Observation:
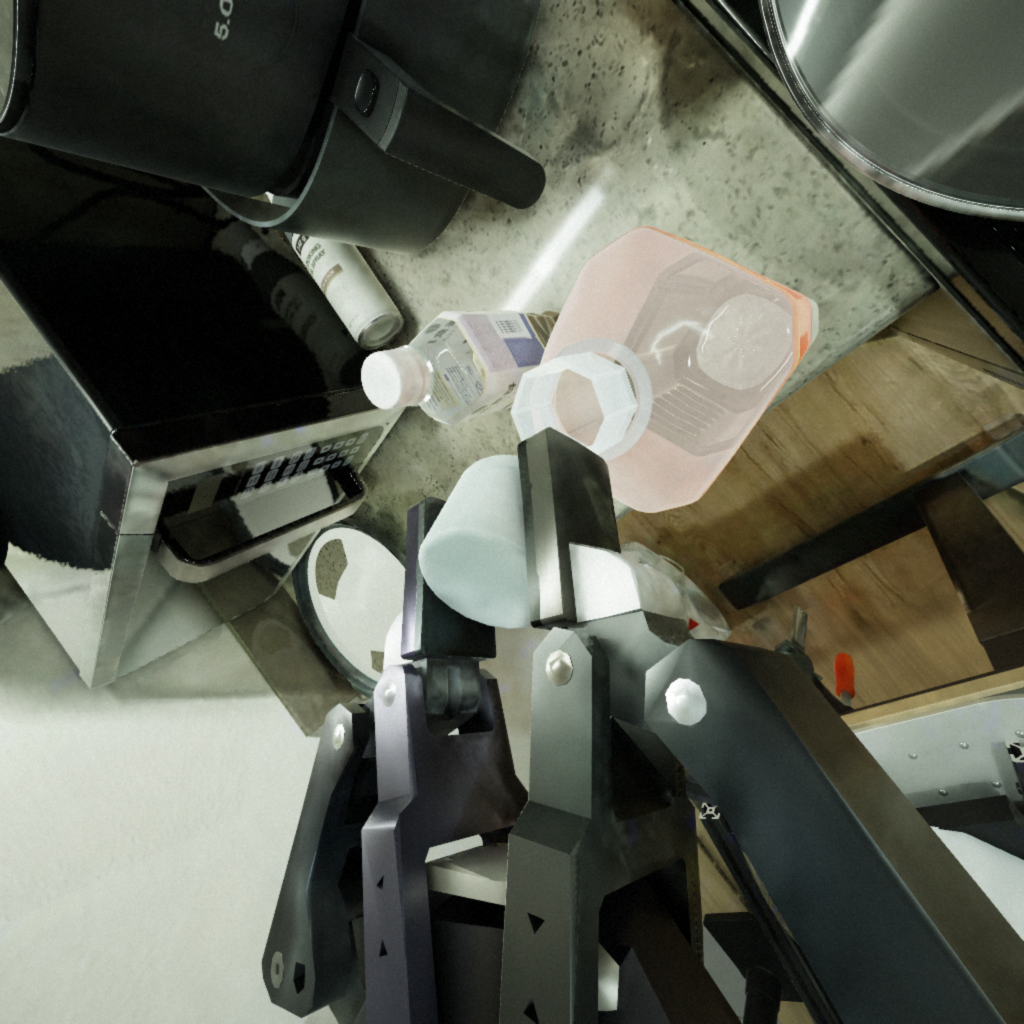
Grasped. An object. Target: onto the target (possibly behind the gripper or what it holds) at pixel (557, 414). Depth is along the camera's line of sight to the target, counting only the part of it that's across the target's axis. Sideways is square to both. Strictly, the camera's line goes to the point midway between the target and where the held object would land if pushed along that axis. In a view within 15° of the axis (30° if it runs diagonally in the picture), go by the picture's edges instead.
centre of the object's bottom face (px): (519, 510)
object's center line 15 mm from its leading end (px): (499, 555)
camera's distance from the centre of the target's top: 12.0 cm
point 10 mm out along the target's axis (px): (537, 422)
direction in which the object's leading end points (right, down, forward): [0.30, -0.65, 0.70]
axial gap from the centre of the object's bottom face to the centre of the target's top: 15 mm
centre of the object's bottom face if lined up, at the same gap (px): (527, 426)
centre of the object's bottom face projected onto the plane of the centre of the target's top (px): (548, 491)
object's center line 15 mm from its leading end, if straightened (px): (483, 533)
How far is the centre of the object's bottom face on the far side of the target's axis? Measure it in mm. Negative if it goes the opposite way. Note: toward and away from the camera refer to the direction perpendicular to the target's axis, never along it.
13
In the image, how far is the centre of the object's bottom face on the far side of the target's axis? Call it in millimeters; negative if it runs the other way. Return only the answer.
13
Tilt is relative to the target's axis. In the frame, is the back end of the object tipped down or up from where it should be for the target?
down
